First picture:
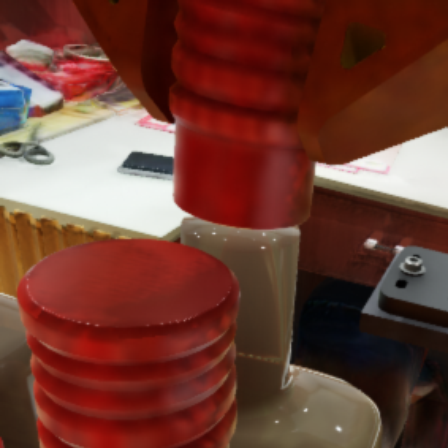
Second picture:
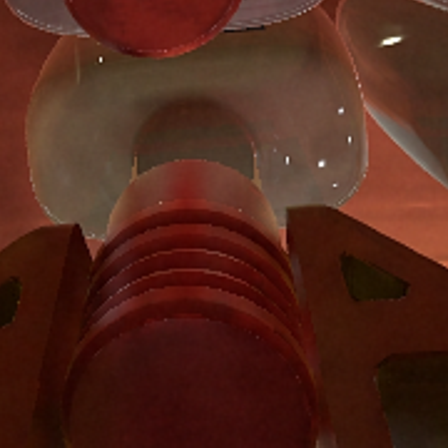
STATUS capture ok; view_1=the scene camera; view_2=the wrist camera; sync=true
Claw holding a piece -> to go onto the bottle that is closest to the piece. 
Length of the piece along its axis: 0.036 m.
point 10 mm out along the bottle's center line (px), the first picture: (244, 170)
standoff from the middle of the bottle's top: 4 mm
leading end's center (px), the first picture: (243, 208)
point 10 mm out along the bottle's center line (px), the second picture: (194, 259)
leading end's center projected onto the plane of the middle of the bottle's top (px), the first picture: (242, 228)
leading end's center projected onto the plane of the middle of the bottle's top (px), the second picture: (193, 228)
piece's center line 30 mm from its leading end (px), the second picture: (190, 382)
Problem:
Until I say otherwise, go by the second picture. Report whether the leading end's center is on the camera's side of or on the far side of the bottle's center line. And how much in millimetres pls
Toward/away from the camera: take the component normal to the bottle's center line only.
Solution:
0 mm
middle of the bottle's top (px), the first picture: (242, 227)
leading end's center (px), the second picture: (192, 238)
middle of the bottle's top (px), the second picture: (194, 229)
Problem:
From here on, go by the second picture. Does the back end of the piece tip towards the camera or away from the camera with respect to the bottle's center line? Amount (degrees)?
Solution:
away, 5°
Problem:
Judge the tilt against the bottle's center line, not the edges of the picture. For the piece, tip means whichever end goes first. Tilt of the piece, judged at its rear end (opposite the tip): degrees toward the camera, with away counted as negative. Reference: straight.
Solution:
-5°
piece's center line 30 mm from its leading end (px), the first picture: (259, 11)
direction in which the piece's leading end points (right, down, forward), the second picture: [0.05, -0.20, 0.98]
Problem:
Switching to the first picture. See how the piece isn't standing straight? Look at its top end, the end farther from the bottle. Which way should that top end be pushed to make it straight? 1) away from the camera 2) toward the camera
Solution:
2
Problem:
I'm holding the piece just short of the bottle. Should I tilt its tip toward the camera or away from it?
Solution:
Away from the camera.
